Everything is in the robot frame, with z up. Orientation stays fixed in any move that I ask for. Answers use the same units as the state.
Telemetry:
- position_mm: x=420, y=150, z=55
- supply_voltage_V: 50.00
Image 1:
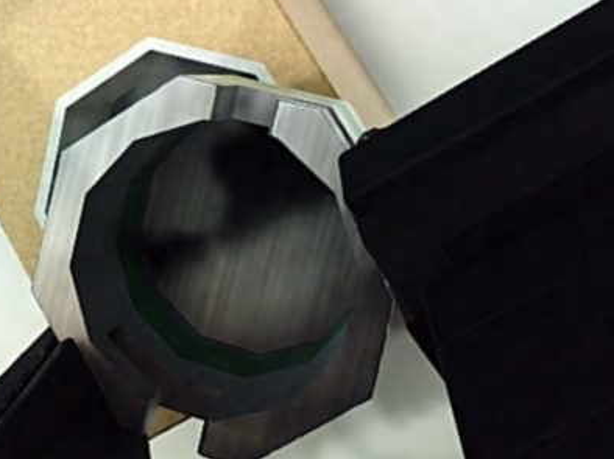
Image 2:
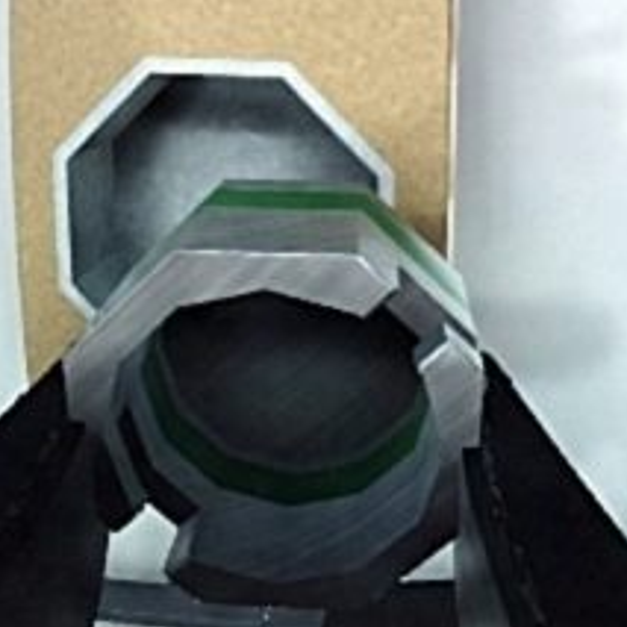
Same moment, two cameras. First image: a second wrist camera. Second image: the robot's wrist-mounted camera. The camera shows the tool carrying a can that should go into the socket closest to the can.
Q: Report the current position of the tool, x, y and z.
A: x=420, y=150, z=55
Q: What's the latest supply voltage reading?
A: 50.00 V
